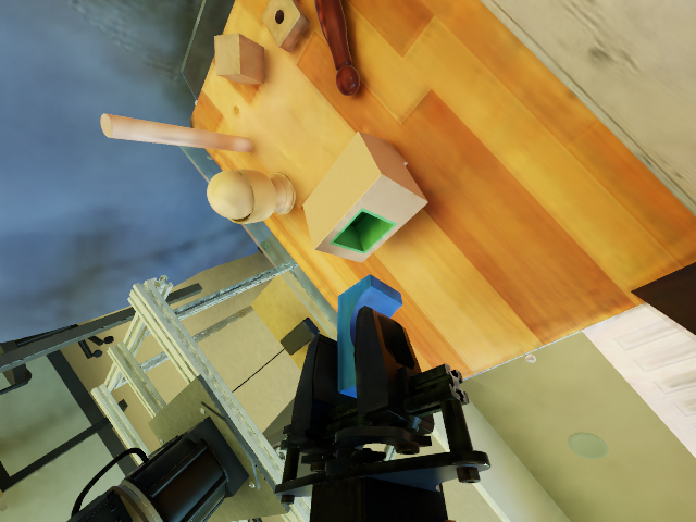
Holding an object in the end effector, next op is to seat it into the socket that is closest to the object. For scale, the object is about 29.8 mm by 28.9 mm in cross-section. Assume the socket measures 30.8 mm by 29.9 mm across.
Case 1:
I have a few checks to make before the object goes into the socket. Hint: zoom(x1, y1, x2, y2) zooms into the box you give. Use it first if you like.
zoom(280, 170, 460, 350)
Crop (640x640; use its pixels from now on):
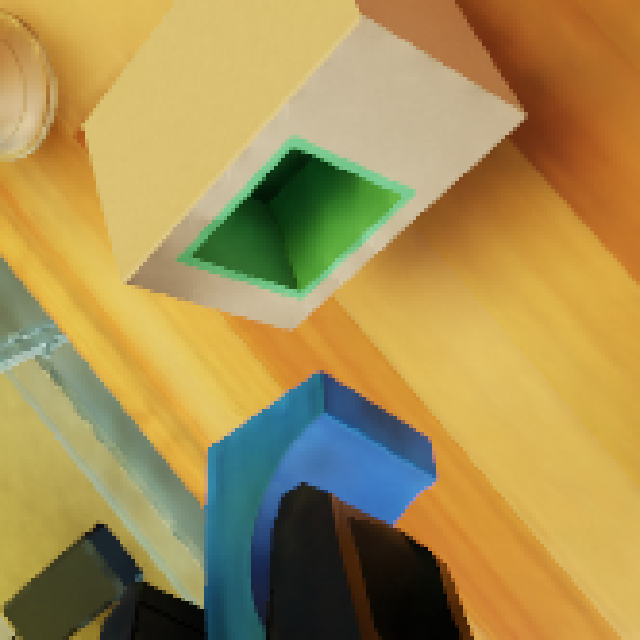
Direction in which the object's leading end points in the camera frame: [-0.01, -0.71, 0.70]
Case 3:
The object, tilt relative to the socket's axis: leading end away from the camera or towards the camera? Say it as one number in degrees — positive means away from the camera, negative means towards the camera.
12
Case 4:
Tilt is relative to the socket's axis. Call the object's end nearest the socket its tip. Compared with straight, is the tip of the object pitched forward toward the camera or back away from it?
The tip is pitched back away from the camera.
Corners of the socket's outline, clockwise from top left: [292, 146], [404, 196], [301, 292], [189, 256]
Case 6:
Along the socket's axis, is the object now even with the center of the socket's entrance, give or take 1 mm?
No
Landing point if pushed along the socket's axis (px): [263, 287]
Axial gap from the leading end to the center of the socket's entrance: 37.0 mm
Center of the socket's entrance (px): [297, 226]
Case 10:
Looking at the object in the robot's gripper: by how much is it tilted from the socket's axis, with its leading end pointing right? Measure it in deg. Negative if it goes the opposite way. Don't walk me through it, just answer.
11
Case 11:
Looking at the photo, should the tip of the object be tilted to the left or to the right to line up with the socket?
To the left.
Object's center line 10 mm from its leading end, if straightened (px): [335, 490]
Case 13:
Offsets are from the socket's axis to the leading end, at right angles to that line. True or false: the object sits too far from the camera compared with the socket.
True
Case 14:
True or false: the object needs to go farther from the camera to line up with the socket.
False
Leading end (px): [318, 441]
